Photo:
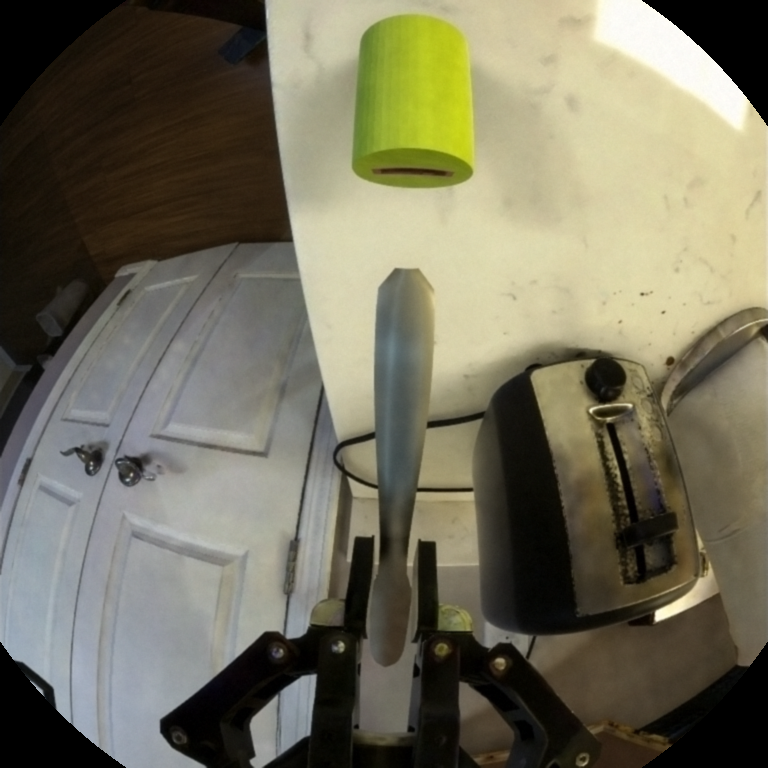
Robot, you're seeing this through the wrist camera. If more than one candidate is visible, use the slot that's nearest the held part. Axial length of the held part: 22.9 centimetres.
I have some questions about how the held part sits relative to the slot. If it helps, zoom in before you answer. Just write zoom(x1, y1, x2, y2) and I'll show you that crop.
zoom(170, 140, 570, 540)
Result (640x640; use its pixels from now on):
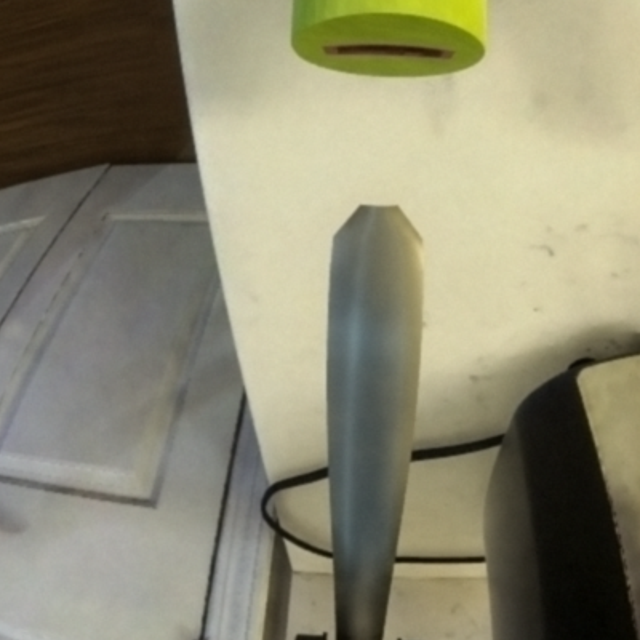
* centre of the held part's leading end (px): (379, 204)
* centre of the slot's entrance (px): (388, 50)
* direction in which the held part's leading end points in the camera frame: [0.02, -0.96, -0.29]
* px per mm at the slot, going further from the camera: 1.9
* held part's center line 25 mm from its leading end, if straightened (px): (374, 341)
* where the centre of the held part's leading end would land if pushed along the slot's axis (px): (383, 54)
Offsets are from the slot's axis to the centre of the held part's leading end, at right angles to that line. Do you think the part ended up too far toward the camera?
No
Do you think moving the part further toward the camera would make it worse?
No
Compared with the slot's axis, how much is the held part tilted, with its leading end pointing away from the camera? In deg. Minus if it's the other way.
0.8
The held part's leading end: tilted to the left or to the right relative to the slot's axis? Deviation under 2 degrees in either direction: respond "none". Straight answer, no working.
none
